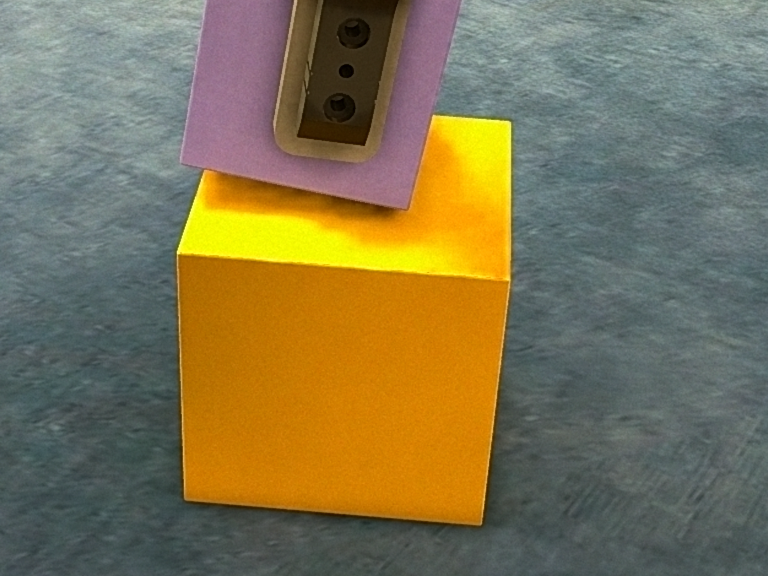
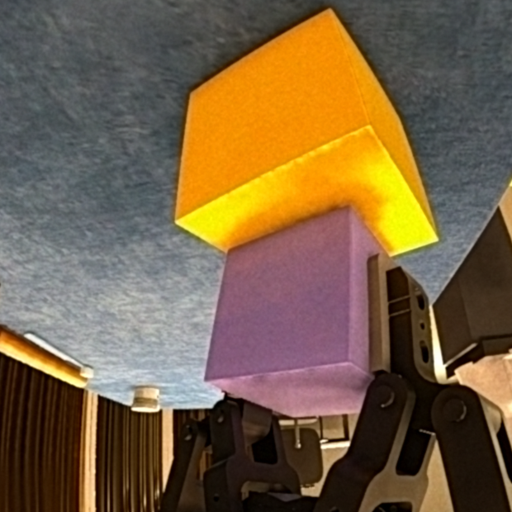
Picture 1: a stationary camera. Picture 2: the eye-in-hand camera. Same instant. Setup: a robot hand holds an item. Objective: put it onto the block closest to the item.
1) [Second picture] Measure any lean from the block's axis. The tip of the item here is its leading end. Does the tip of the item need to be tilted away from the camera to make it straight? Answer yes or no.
no

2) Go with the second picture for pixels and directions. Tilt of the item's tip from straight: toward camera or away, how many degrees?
Away, 6°

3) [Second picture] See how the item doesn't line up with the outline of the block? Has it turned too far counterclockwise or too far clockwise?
counterclockwise

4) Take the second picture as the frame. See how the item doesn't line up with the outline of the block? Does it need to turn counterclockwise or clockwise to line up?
clockwise

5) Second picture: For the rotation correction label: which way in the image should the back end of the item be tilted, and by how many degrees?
Right, 8°

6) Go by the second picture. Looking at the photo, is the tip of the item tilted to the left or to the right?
To the right.

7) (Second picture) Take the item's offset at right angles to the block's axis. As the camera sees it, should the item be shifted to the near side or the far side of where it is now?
the near side
